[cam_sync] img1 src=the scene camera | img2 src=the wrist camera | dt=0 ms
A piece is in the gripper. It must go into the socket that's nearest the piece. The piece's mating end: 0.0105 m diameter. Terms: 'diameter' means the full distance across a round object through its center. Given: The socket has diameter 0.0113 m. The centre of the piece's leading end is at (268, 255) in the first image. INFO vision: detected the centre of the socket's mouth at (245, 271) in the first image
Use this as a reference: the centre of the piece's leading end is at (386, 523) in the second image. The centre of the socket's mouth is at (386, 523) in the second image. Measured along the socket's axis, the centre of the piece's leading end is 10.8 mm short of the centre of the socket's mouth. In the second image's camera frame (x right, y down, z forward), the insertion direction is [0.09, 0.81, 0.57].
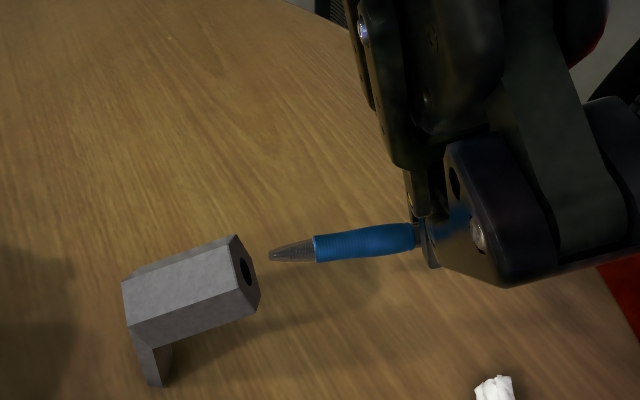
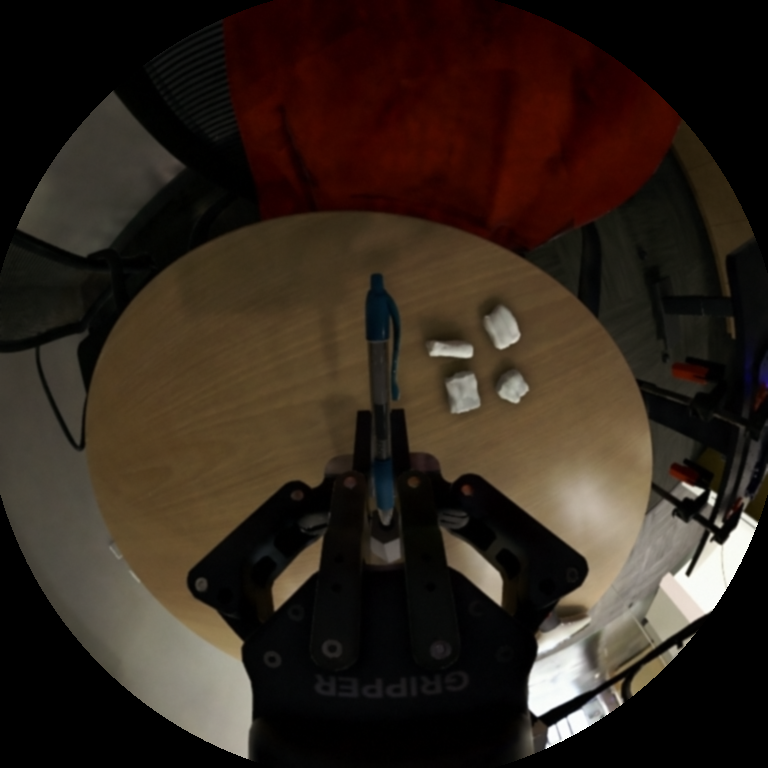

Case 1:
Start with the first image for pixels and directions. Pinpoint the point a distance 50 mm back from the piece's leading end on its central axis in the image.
(401, 238)
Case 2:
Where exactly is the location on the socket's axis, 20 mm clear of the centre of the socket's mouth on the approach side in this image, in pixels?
(296, 253)
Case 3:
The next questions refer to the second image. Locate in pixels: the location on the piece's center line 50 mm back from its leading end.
(383, 460)
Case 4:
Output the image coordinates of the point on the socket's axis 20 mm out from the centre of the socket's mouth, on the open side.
(384, 509)
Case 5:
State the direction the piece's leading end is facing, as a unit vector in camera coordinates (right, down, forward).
[0.03, 0.94, 0.35]
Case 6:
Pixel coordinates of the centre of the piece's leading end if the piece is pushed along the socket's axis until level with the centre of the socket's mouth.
(387, 530)
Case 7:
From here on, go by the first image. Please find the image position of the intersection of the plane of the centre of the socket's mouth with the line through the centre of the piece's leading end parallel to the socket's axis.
(240, 265)
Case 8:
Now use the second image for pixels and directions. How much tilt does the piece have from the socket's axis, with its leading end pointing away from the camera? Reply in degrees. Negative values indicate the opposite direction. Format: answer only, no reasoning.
-14
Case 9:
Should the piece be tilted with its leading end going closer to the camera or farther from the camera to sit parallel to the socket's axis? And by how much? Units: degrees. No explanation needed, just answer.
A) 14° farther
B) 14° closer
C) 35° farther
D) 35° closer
A
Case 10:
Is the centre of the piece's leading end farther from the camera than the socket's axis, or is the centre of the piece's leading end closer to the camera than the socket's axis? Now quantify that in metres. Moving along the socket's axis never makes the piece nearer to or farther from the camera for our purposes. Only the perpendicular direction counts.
Closer, 0.0049 m
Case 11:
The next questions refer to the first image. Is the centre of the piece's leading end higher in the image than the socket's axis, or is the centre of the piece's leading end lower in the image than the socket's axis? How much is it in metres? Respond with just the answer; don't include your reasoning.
Higher, 0.0027 m
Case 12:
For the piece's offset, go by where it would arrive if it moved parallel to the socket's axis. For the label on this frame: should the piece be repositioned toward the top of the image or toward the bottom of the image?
Bottom
